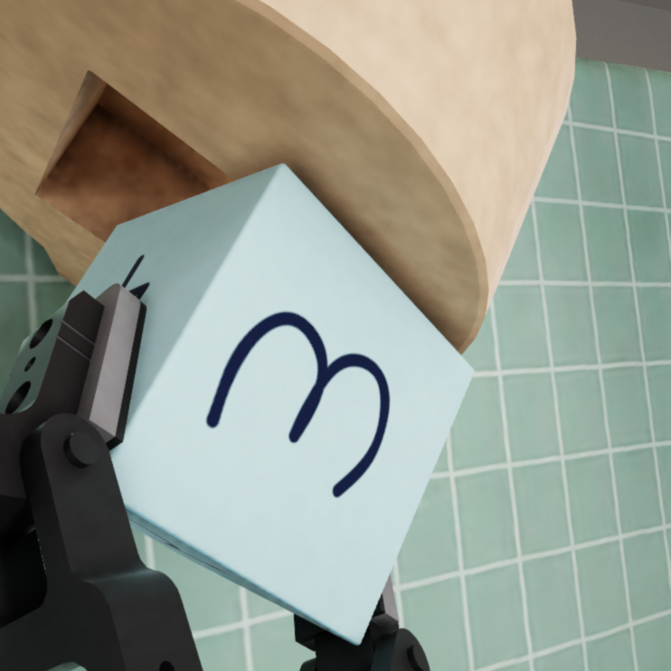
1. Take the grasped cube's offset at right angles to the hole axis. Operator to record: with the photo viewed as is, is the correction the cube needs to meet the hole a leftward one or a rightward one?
Leftward
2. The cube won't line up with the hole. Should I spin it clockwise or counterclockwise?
Spin it 12° counterclockwise.
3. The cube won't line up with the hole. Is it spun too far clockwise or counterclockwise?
It's spun 12° too far clockwise.
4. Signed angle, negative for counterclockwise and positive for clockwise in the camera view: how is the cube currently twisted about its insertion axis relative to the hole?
12°
